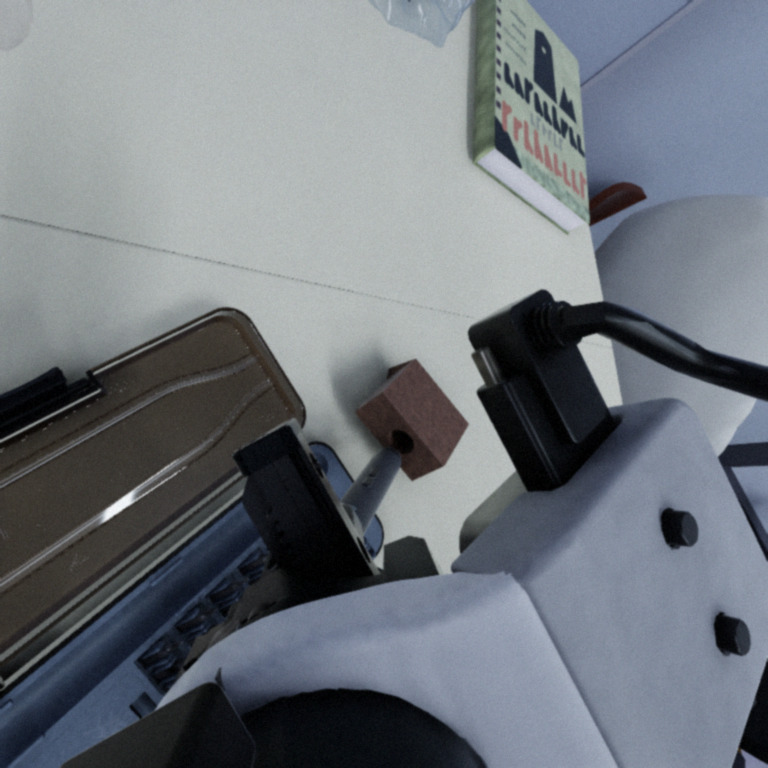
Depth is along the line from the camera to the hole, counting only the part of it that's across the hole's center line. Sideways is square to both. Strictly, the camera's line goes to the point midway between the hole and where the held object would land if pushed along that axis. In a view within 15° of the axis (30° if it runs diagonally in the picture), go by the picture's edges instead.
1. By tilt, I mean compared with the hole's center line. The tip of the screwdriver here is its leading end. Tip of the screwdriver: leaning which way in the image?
Left
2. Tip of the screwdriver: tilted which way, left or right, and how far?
2° to the left
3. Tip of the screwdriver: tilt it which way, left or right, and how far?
2° to the right
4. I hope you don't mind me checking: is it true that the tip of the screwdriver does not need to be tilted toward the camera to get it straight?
No
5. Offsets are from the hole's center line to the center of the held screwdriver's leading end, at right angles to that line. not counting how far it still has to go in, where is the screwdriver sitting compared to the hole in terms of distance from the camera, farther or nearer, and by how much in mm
farther, 4.5 mm
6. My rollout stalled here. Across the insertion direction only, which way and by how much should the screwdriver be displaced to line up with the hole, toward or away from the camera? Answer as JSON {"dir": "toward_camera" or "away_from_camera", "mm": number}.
{"dir": "toward_camera", "mm": 4.5}
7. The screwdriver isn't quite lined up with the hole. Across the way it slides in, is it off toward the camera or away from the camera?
away
